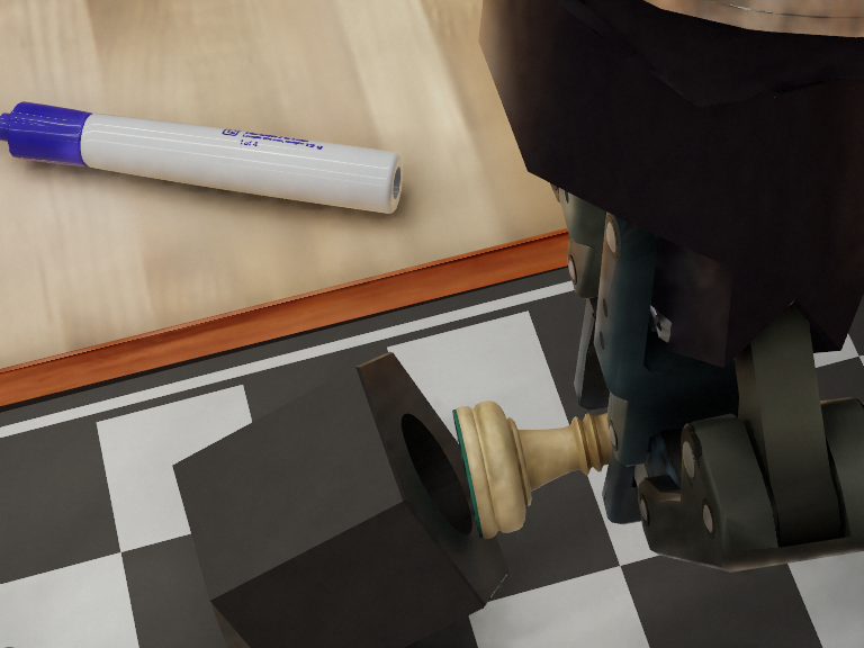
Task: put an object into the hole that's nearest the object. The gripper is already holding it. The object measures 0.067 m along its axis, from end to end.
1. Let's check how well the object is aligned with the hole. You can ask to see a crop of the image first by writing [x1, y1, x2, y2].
[350, 280, 680, 610]
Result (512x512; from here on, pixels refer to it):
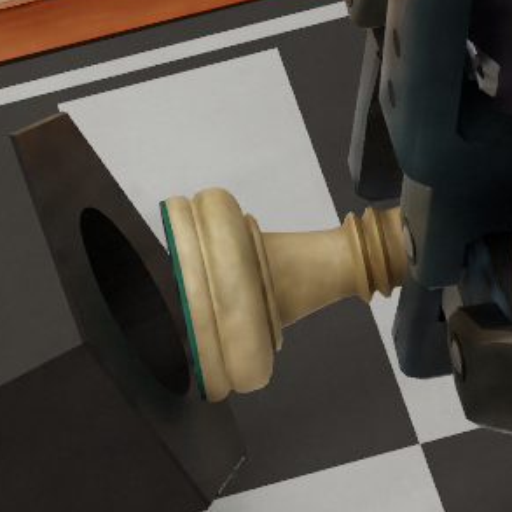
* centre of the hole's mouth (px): (135, 299)
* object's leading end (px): (178, 303)
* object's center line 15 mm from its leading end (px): (288, 277)
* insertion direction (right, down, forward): [-0.86, 0.46, 0.21]
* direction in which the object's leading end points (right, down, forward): [-0.97, 0.23, 0.00]
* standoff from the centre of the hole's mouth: 5.7 mm
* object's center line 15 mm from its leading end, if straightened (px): (277, 252)
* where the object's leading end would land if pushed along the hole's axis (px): (141, 322)

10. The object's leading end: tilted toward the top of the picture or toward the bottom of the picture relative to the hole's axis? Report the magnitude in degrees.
14° up

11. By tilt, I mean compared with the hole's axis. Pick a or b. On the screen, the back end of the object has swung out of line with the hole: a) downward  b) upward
a

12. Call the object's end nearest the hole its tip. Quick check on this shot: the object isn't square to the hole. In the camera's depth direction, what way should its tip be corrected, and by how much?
Away from the camera, 13°

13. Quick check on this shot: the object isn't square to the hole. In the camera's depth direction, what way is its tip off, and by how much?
Toward the camera, 13°

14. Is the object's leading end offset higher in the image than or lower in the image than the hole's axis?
lower

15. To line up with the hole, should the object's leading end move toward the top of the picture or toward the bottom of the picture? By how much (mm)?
3.0 mm up
